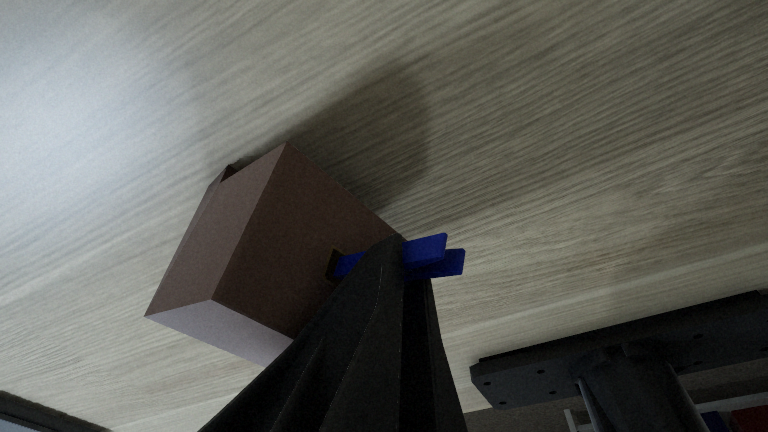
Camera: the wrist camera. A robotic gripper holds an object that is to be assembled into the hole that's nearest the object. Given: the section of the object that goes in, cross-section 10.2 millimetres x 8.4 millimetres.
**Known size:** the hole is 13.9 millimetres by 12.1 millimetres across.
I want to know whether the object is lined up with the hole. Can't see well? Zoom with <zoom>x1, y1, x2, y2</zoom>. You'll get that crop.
<zoom>240, 200, 420, 380</zoom>
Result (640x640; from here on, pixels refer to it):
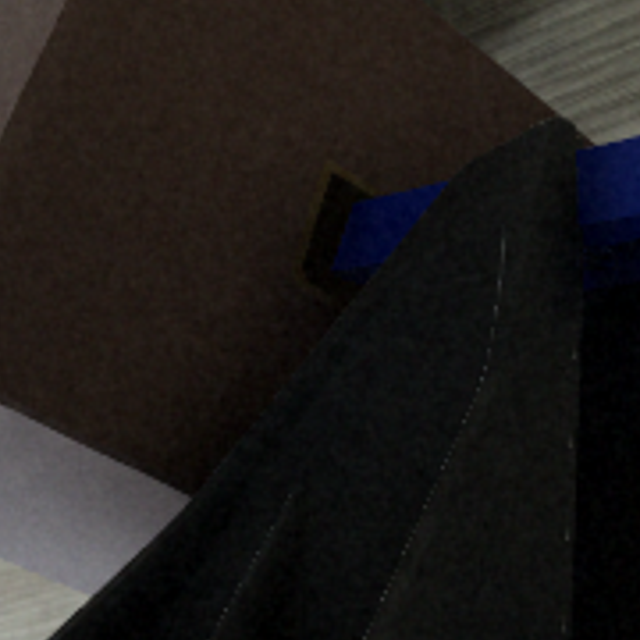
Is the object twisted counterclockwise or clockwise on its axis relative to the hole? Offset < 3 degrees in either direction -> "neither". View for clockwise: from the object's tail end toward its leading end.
neither
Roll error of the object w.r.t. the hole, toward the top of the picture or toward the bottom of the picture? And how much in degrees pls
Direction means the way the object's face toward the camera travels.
0 degrees
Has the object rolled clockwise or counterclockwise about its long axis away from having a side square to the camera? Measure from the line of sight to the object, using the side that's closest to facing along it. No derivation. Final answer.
clockwise
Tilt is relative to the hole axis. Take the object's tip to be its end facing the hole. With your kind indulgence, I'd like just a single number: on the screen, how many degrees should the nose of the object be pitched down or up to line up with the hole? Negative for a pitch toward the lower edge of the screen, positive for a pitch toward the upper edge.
-2°
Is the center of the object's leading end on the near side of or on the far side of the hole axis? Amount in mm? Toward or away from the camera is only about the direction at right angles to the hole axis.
near side, 2.0 mm
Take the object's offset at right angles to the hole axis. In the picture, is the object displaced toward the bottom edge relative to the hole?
Yes
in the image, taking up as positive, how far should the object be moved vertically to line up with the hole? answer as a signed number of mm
+0.7 mm
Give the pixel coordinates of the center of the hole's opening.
[366, 253]
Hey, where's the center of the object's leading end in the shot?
[373, 258]
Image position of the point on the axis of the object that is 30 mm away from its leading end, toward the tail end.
[612, 216]
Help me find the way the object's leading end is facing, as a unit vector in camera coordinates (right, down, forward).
[-0.73, 0.21, 0.65]
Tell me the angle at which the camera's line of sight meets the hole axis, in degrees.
44 degrees
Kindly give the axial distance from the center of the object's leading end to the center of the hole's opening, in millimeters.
2.9 mm
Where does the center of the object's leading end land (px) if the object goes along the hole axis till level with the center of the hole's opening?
[353, 263]
